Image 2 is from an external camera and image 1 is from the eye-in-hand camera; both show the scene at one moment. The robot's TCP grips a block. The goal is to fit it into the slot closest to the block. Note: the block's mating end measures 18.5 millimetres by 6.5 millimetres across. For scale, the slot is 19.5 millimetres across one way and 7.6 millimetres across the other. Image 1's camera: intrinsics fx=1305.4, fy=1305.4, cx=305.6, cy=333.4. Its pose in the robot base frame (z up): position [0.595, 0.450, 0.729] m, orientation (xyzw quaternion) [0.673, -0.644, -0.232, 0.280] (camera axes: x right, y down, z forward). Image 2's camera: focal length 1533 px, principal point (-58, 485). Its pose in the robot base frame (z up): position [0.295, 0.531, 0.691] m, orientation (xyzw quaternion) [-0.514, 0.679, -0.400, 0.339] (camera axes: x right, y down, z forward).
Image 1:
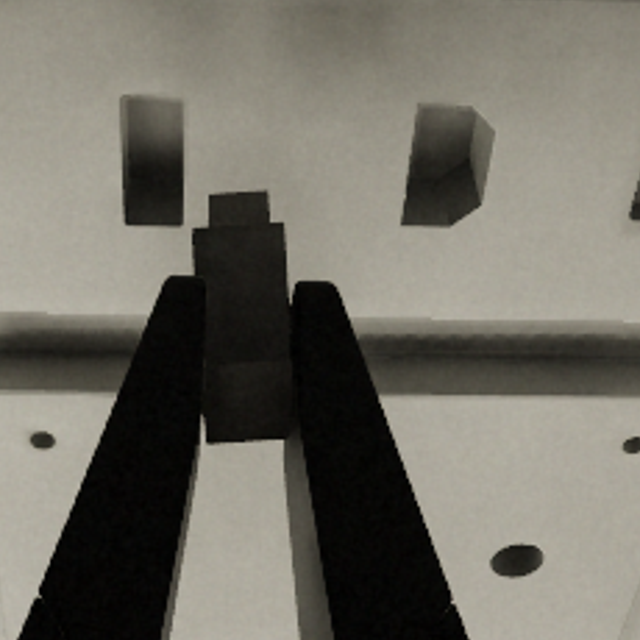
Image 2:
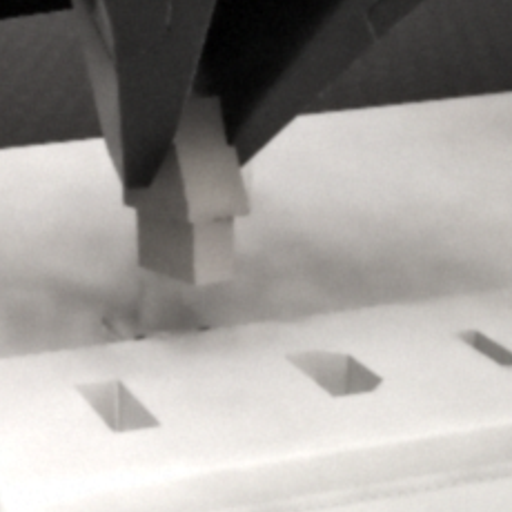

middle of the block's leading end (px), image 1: (244, 263)
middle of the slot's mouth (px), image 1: (152, 163)
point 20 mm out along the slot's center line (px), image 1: (146, 266)
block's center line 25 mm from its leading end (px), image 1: (247, 398)
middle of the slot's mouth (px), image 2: (116, 403)
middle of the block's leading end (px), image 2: (185, 272)
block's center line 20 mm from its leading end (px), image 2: (180, 137)
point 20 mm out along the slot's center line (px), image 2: (116, 280)
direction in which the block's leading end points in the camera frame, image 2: [0.09, 0.94, 0.33]
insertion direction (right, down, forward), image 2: [0.05, 0.89, 0.45]
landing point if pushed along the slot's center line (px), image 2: (182, 392)
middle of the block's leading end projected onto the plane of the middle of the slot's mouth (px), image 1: (242, 163)
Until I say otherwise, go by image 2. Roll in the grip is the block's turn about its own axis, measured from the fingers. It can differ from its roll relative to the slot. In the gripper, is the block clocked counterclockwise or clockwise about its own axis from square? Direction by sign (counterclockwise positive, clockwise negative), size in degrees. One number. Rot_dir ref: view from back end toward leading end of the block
7
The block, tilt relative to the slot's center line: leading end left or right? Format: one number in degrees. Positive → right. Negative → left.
3
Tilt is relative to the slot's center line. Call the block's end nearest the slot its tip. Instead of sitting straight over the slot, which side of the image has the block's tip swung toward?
Right
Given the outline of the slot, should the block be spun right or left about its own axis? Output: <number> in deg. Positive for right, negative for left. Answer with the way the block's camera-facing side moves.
-6
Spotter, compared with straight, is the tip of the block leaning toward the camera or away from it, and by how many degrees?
Toward the camera, 7°
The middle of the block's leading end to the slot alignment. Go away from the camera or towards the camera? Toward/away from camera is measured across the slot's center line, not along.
towards
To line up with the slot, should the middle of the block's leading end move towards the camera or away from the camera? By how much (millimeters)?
towards, 4.3 mm
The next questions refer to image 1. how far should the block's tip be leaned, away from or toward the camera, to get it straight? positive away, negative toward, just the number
-8°
